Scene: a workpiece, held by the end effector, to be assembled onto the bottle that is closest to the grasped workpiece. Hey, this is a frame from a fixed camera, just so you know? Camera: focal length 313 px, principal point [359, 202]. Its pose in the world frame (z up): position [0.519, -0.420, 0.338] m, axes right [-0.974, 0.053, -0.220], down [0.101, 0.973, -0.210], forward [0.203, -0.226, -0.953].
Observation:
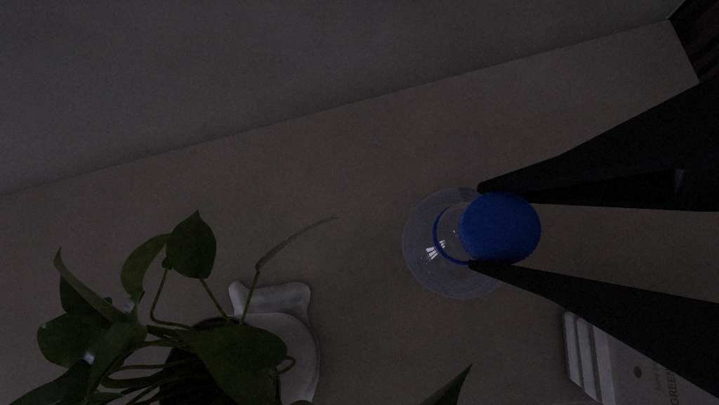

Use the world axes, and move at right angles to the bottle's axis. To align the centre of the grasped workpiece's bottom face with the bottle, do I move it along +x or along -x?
+x
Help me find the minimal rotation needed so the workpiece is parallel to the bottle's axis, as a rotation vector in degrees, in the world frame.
[0, 1, 0]
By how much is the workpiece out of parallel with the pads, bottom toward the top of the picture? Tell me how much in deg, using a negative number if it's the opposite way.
-1
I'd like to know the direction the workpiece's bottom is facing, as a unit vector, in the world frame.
[0.01, 0.00, -1.00]
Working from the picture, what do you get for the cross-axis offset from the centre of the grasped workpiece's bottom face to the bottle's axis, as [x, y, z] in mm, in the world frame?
[10.4, -1.5, 0.0]
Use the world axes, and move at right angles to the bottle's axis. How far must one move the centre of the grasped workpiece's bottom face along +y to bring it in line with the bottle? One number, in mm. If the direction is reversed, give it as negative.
-1.5
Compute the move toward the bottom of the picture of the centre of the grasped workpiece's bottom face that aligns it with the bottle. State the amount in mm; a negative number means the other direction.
-0.9
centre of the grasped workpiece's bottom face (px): [494, 230]
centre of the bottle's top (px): [466, 230]
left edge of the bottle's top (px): [436, 231]
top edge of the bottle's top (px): [464, 202]
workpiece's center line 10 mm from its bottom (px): [499, 227]
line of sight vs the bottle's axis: 9°
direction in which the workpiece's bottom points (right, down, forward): [0.21, 0.22, 0.95]
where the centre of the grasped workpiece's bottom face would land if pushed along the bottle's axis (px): [492, 232]
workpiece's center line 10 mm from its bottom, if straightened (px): [499, 227]
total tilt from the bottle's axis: 1°
